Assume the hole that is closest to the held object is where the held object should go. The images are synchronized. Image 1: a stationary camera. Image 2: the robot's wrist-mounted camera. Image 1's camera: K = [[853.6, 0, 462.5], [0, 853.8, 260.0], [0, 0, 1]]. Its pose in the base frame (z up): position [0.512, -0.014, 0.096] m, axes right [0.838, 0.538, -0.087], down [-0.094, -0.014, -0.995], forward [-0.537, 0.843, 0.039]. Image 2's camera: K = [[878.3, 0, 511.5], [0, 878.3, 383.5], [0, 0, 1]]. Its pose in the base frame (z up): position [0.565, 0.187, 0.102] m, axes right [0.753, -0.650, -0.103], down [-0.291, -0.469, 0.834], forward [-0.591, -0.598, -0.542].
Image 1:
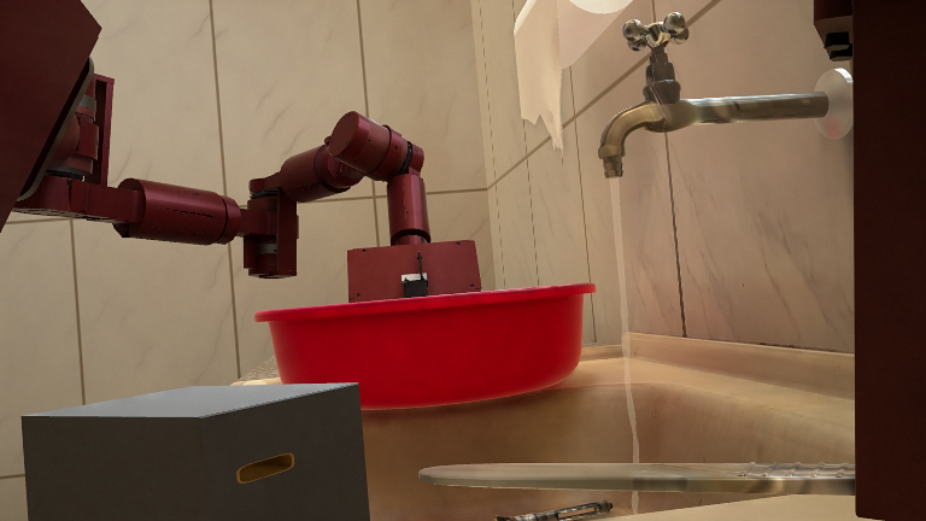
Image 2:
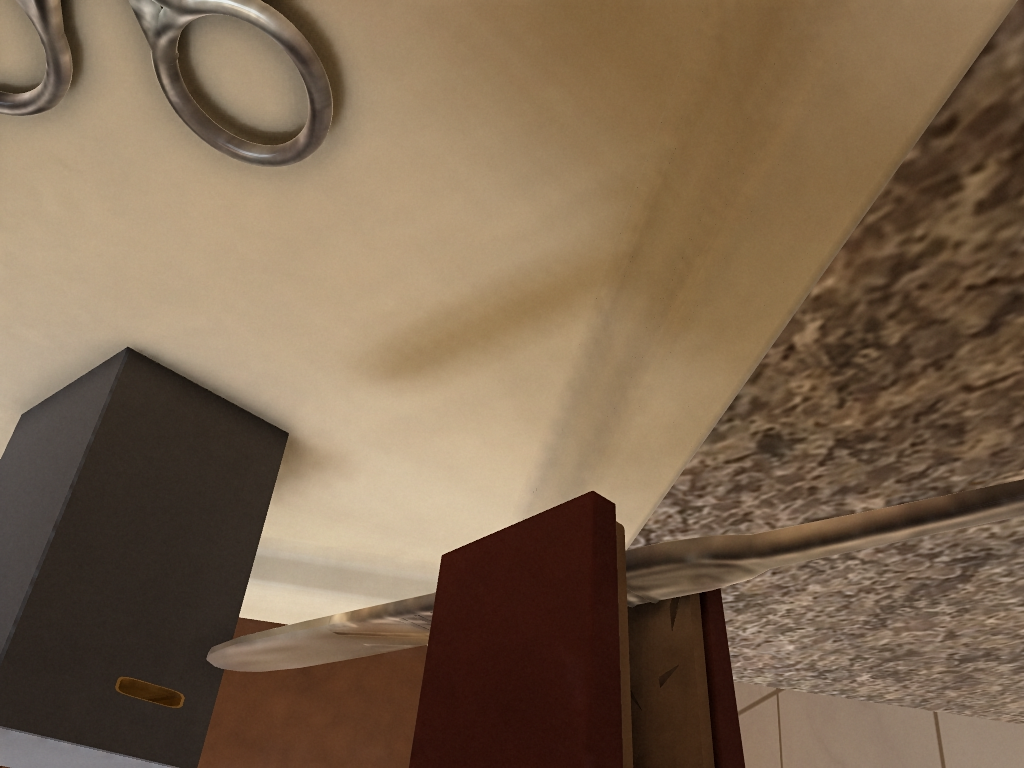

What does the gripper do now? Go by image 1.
Swing the held object's rear end 3 degrees nearer to the camera, pivoting on its leading end. Shift the held object 5 mm nearer to the camera. Then guide it straight in.
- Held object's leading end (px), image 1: (421,473)
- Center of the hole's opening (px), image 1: (266,467)
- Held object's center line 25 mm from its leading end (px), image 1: (553,475)
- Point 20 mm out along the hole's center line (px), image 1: (348,471)
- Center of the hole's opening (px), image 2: (150,692)
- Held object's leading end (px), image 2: (219,663)
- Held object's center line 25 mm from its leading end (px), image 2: (300,646)
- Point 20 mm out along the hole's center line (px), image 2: (206,683)
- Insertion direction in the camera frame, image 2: [-0.75, 0.29, 0.59]
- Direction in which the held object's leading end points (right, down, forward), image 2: [-0.71, 0.30, 0.63]
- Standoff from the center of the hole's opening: 32 mm
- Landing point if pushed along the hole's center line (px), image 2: (127,680)
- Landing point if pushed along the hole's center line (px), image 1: (287,467)
